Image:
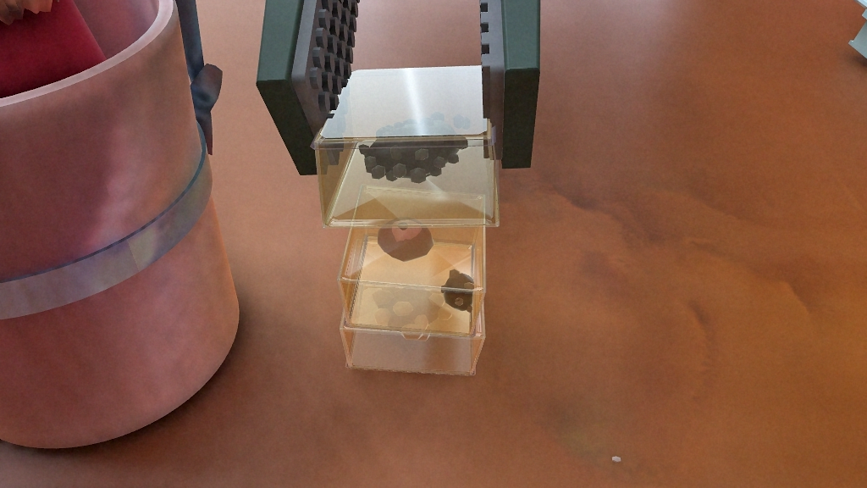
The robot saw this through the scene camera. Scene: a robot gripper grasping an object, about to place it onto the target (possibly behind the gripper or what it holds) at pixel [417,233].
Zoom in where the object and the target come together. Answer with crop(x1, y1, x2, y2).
crop(190, 30, 590, 430)
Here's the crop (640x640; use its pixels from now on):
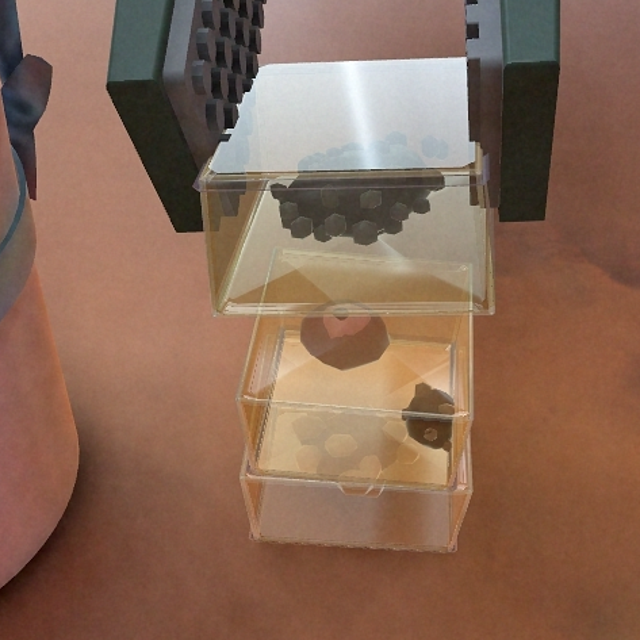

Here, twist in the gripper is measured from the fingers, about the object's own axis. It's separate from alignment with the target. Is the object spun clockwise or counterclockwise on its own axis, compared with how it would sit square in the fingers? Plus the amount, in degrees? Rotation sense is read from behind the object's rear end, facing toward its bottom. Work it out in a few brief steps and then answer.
Across its bottom, its midline runs from (240, 241) to (494, 237)
Square in the fingers, that would run from (240, 243) to (494, 235)
So it's rolled about 1° clockwise
=> 1° clockwise

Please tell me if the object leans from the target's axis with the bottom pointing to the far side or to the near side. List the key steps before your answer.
If it were straight, the object would be seen about 54° from end-on
It's seen about 59° from end-on
Its rear end leans 59 - 54 = 5° to the far side, so its bottom points to the near side
=> Near side

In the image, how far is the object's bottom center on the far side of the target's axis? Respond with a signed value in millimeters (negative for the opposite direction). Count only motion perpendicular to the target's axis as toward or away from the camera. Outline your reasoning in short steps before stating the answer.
Bottom at (365, 239), target at (364, 325)
Gap along the axis ≈ 19.2 mm
Pushed straight on, it lands at (359, 360)
Its miss has a component of 34.8 px to the near side
Scale that way ≈ 5.14 px/mm
Offset = 34.8 / 5.14 = 6.8 mm
=> -6.8

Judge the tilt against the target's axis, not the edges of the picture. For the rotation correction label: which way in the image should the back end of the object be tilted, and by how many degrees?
Right, 7°

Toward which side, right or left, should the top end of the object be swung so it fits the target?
right
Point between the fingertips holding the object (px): (345, 132)
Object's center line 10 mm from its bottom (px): (358, 160)
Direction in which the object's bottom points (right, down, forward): [0.07, 0.80, 0.60]
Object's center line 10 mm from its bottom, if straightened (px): (369, 164)
